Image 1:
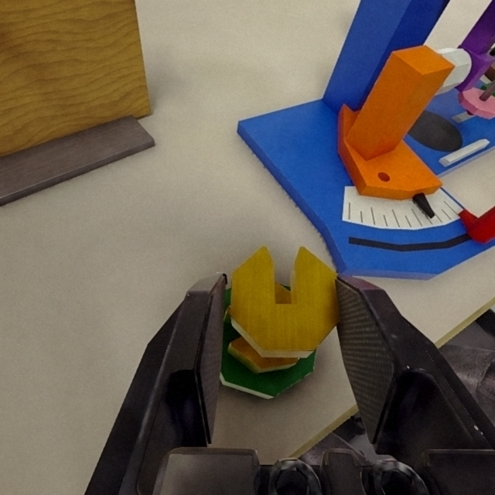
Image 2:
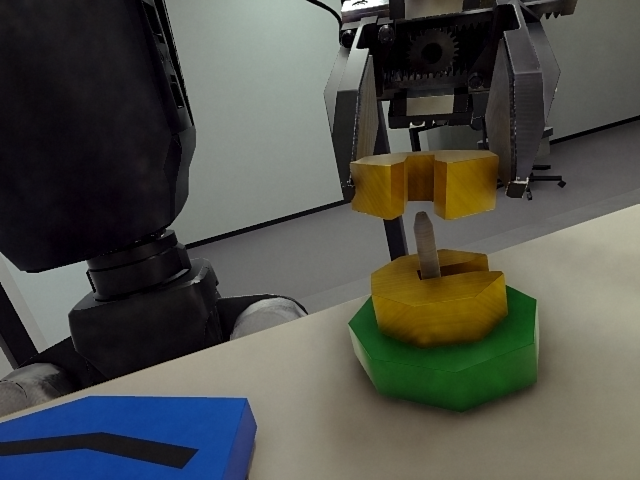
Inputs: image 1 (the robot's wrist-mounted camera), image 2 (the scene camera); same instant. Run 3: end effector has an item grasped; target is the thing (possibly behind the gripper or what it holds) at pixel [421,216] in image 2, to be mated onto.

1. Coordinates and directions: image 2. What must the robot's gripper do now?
Swing the item's top 9° left, pivoting on its lower end. Then slide it straight on.
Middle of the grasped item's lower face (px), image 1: (281, 305)
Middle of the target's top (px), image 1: (280, 308)
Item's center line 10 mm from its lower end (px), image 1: (284, 296)
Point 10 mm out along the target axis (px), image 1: (287, 299)
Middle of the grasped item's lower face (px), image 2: (420, 203)
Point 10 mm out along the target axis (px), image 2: (415, 181)
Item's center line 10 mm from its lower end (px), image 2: (420, 167)
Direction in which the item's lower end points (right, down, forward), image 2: [0.07, 0.95, 0.30]
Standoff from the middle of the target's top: 3.6 mm
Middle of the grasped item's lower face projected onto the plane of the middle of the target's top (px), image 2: (422, 215)
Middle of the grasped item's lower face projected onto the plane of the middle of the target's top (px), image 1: (279, 309)
